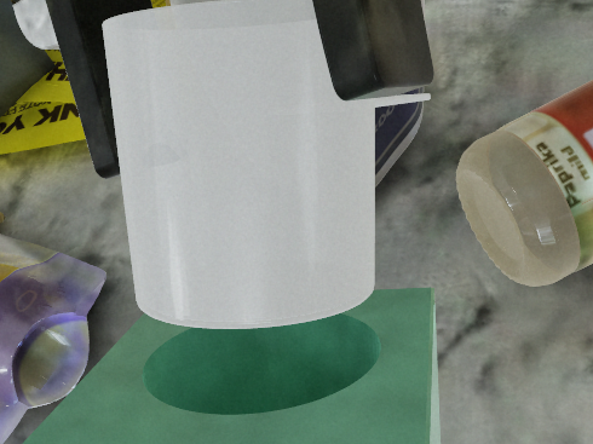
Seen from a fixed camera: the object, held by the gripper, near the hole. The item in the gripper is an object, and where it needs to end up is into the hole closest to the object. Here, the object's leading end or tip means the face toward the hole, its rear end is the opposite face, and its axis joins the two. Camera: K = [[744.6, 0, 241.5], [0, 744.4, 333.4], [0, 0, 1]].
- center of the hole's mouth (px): (260, 353)
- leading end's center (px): (255, 294)
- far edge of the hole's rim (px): (254, 310)
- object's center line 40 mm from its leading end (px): (241, 71)
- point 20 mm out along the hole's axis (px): (246, 254)
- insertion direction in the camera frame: [0.14, 0.91, 0.38]
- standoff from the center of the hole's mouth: 1.15 cm

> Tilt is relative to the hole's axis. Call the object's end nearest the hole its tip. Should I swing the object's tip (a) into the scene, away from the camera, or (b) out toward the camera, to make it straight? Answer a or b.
a

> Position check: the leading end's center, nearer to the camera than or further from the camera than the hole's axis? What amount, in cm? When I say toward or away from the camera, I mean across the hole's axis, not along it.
further, 0.19 cm

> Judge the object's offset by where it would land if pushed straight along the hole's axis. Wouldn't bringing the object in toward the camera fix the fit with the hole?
Yes

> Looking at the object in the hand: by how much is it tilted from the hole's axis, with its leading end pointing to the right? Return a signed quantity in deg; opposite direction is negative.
-4

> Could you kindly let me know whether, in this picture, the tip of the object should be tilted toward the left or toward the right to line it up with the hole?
The tip should be tilted toward the right.
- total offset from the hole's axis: 0.20 cm
